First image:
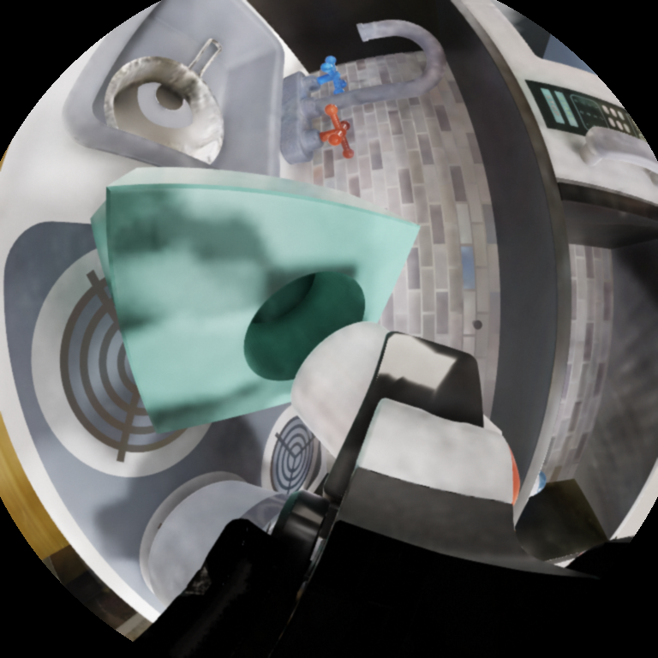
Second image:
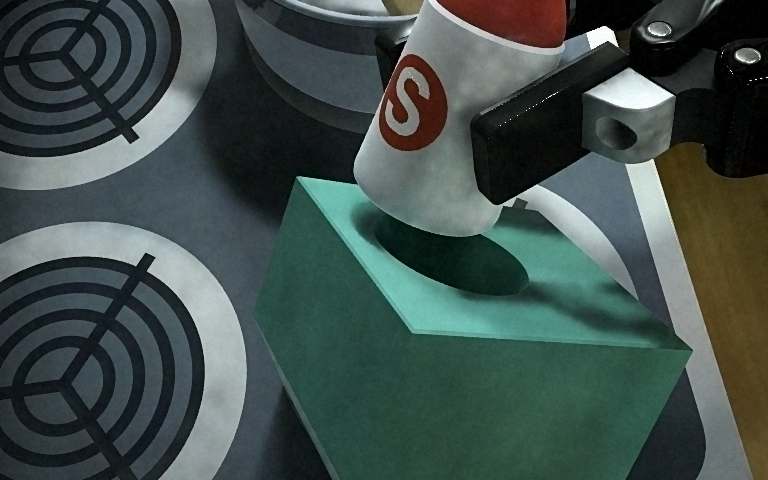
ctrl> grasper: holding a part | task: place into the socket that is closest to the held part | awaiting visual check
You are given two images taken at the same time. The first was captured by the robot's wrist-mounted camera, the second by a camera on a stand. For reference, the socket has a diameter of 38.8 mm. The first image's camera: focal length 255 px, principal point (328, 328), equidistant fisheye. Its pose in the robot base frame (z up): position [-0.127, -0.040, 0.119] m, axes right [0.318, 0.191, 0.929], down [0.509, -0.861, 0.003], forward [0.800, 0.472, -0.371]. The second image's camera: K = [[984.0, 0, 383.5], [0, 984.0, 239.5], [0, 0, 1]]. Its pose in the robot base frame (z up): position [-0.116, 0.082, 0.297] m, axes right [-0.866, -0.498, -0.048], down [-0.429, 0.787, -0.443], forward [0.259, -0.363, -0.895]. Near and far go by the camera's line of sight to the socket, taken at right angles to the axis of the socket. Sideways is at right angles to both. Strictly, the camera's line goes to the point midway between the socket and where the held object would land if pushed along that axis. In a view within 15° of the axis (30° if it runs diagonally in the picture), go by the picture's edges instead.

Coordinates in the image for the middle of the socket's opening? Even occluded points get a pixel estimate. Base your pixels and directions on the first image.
(309, 333)

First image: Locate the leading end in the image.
(340, 370)

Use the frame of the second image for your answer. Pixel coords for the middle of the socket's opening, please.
(451, 251)

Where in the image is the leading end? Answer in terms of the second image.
(423, 196)

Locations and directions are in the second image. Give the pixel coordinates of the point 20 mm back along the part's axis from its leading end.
(454, 122)

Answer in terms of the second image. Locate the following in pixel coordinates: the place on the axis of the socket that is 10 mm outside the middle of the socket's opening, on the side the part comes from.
(466, 214)

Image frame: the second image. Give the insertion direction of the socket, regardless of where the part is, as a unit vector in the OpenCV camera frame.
[-0.32, 0.87, 0.38]

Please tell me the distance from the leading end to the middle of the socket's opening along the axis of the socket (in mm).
9.5

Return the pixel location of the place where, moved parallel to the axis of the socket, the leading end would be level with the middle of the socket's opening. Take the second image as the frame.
(410, 232)

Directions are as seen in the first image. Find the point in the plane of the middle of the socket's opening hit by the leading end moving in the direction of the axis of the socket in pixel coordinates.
(324, 349)

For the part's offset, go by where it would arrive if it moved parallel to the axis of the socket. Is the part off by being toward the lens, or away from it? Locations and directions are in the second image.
Away from the lens, 2.2 mm.

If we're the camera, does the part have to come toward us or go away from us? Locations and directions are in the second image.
toward us

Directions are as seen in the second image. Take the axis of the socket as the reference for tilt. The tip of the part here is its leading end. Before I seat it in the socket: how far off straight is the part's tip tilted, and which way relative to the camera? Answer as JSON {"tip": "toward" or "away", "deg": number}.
{"tip": "away", "deg": 6}

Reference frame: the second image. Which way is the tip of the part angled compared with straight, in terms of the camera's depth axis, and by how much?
Away from the camera, 6°

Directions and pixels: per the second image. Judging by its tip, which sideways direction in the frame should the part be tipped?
Right

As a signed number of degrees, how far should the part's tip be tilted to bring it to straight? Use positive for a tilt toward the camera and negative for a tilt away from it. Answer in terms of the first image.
+3°

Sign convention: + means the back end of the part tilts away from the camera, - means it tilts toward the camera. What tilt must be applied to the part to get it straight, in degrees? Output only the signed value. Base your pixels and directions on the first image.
+3
